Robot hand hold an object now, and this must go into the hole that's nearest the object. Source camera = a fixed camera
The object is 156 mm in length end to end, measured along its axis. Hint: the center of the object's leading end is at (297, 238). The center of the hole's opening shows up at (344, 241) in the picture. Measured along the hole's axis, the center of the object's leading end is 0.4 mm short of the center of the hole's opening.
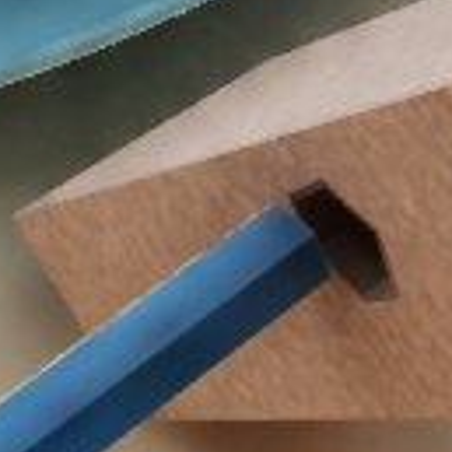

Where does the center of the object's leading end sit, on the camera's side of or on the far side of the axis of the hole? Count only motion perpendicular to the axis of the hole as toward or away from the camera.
far side

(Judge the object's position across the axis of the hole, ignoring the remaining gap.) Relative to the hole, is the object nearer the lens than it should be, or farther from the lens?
Farther
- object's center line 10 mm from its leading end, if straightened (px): (184, 312)

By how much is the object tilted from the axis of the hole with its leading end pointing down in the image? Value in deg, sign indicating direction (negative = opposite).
-3

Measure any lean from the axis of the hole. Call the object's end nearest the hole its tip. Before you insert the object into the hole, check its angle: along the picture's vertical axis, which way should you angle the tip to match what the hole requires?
Down
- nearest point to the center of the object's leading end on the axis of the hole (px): (340, 244)
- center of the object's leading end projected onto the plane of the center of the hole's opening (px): (302, 235)
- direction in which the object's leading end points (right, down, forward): [0.69, -0.60, 0.41]
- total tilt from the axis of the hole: 3 degrees
